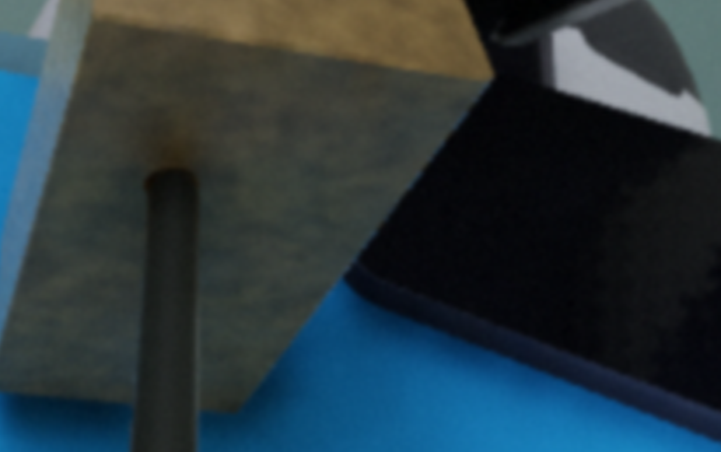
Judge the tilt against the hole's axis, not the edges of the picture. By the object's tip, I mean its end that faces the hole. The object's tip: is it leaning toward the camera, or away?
away

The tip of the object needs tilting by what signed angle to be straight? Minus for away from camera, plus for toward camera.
+10°

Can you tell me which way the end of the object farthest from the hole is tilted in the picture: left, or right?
Left

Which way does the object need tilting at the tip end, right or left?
Left

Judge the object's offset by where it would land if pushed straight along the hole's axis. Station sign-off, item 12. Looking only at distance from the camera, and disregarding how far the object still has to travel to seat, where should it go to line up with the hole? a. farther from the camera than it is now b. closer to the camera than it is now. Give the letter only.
a

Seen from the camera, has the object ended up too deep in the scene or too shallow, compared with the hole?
Too shallow
